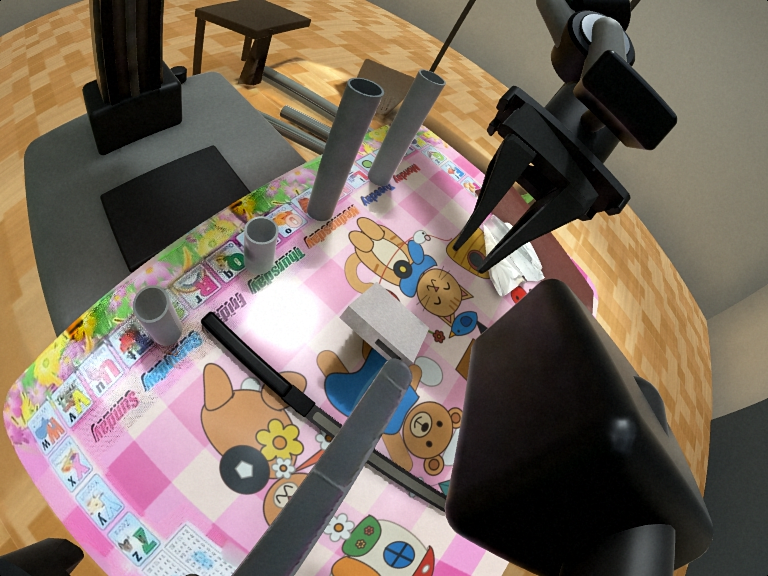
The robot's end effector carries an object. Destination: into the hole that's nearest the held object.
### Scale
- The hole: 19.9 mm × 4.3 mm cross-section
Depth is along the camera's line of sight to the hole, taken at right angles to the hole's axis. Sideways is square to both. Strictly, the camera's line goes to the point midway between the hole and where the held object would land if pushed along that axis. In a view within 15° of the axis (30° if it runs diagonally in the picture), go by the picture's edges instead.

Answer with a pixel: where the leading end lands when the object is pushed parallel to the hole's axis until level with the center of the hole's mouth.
(404, 362)
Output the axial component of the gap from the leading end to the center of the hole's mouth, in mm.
3 mm
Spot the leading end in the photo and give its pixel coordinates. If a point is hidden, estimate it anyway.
(403, 364)
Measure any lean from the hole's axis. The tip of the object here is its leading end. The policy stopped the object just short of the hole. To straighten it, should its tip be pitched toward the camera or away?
Its tip should be pitched away from the camera.
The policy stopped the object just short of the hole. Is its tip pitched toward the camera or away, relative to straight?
Its tip is pitched toward the camera.
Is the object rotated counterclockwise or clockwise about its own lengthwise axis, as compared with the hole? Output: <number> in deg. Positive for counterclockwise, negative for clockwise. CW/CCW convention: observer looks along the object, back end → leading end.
-2
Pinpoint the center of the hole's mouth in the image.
(388, 351)
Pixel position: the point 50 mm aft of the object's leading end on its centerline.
(365, 426)
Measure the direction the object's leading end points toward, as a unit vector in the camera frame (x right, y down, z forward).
[0.42, -0.47, 0.78]
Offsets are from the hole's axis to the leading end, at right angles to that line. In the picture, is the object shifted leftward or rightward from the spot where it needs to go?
It's shifted rightward.
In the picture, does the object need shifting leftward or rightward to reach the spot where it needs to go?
It needs shifting leftward.
